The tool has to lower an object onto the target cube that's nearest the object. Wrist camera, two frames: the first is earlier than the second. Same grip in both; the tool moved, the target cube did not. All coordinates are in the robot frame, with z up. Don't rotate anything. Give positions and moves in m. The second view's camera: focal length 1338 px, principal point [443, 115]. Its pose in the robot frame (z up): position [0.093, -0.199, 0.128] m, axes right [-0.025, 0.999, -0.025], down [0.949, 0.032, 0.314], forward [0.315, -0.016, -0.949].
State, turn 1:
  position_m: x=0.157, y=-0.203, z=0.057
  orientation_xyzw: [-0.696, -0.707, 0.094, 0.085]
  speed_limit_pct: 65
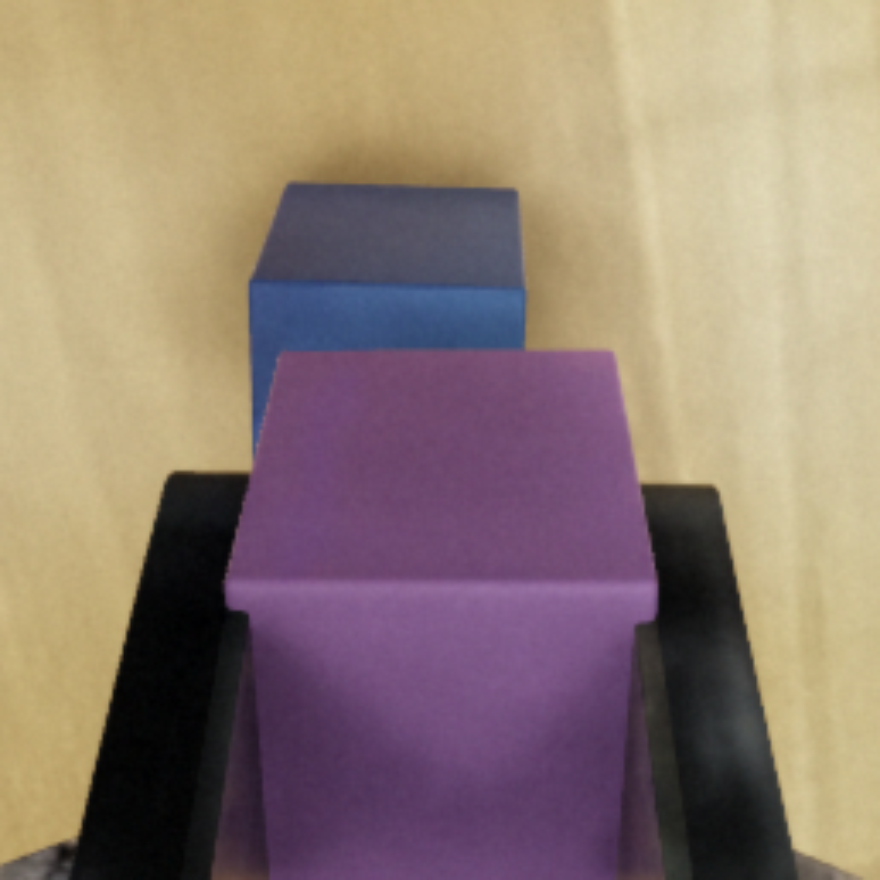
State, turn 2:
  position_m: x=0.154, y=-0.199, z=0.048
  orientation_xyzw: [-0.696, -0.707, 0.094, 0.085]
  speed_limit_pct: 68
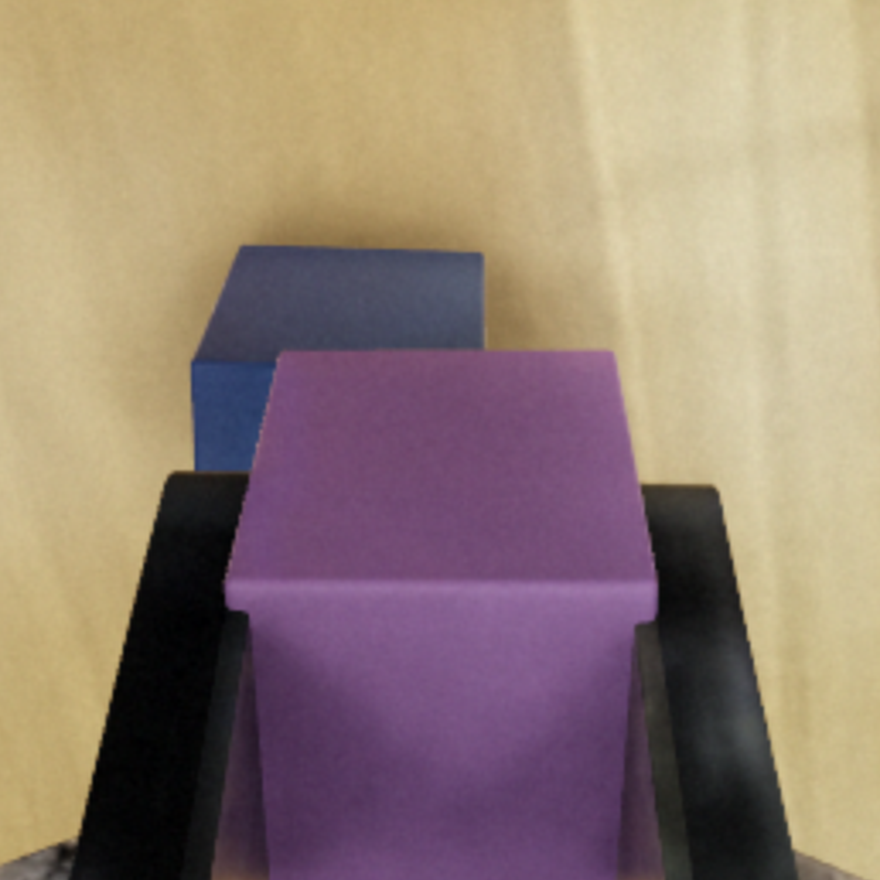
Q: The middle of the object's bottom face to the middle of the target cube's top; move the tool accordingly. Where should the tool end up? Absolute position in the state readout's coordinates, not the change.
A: x=0.162, y=-0.209, z=0.038
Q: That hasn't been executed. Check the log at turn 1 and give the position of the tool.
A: x=0.157, y=-0.203, z=0.057
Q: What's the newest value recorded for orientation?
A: [-0.696, -0.707, 0.094, 0.085]
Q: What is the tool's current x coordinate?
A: 0.154
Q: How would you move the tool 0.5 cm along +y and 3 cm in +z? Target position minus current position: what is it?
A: x=0.000, y=0.005, z=0.030
